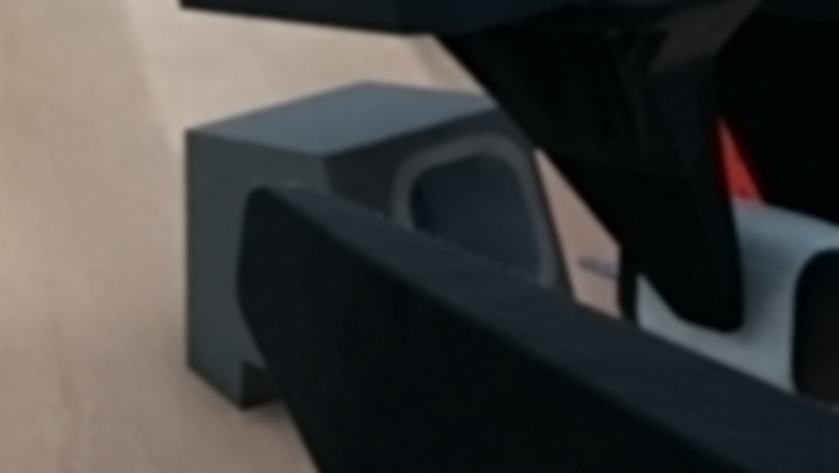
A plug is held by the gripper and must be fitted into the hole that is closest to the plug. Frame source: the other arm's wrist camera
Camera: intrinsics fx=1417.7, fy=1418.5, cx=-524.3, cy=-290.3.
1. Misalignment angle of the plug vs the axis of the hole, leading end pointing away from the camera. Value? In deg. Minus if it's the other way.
-4
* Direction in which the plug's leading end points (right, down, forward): [-0.23, 0.00, 0.97]
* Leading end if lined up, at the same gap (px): (593, 257)

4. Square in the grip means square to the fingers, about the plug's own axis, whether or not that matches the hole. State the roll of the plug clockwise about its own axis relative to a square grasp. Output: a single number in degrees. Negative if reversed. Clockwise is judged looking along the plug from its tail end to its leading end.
13
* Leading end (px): (585, 230)
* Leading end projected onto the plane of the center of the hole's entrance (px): (468, 206)
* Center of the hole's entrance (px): (474, 231)

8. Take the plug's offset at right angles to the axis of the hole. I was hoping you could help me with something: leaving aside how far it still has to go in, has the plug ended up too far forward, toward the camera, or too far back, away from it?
forward

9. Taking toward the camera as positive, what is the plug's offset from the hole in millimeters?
2.2 mm

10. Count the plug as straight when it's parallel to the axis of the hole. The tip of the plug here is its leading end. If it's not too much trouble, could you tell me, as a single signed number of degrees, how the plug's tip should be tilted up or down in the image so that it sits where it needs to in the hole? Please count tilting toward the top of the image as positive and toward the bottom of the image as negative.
-9°

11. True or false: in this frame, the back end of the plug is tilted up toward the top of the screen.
False

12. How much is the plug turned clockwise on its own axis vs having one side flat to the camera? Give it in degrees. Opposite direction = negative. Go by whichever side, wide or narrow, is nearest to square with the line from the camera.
-17
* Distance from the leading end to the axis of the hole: 5.6 mm
